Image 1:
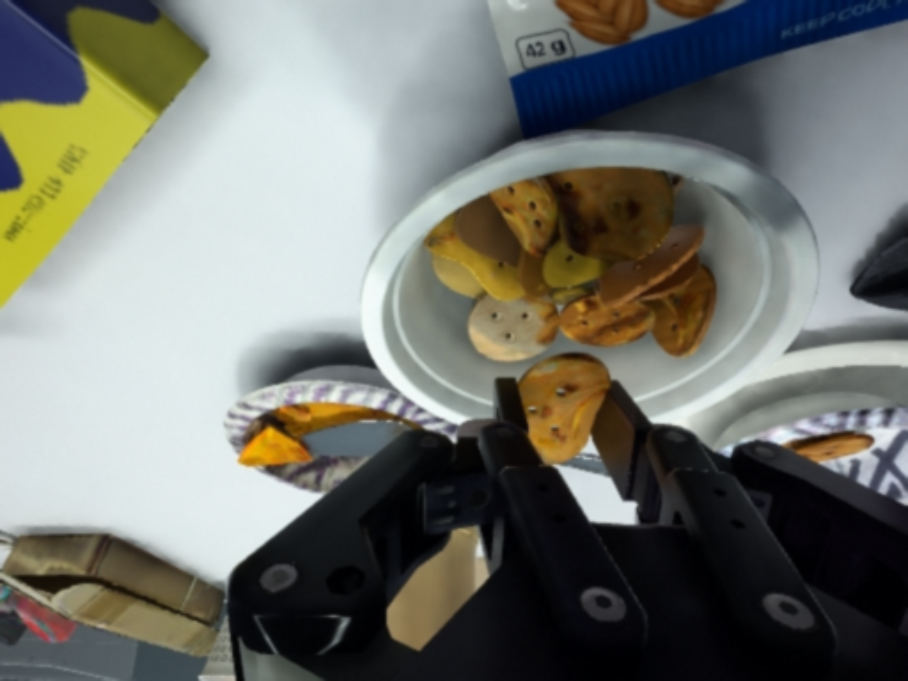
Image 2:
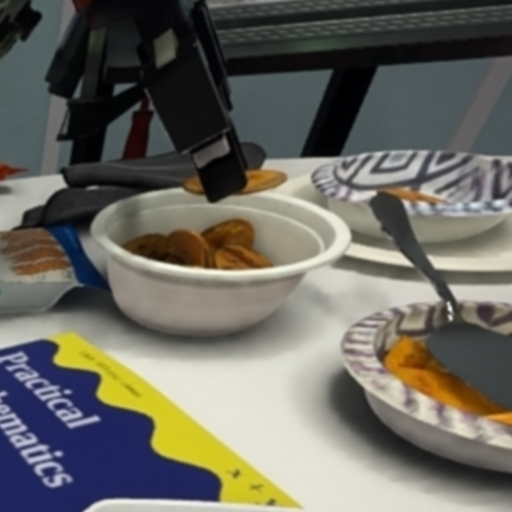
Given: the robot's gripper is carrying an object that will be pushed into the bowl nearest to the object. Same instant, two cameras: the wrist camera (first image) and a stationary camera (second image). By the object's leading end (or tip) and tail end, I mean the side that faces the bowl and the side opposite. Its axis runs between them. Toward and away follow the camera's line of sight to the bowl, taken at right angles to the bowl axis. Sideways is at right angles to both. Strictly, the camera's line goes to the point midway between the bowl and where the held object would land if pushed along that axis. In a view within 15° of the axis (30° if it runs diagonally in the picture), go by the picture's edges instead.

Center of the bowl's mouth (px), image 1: [573, 339]
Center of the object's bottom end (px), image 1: [551, 408]
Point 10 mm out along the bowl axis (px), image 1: [576, 361]
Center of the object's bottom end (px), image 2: [231, 186]
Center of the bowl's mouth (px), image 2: [213, 225]
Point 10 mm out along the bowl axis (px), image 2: [218, 210]
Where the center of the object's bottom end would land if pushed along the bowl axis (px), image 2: [216, 231]
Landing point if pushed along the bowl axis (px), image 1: [545, 342]
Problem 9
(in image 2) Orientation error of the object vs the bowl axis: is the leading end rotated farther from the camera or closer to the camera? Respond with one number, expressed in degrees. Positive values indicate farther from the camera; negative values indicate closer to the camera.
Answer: 6
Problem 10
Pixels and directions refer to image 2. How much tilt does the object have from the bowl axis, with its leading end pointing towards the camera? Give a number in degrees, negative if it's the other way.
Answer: -6
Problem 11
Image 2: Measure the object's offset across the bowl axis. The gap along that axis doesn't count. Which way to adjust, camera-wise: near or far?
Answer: Far.
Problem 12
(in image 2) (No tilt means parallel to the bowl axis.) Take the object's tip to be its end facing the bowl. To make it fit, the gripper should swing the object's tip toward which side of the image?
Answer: Left
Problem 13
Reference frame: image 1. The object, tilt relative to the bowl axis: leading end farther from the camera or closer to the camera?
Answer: Farther
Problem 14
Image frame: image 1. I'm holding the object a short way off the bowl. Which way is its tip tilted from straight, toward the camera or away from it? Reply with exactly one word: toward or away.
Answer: away
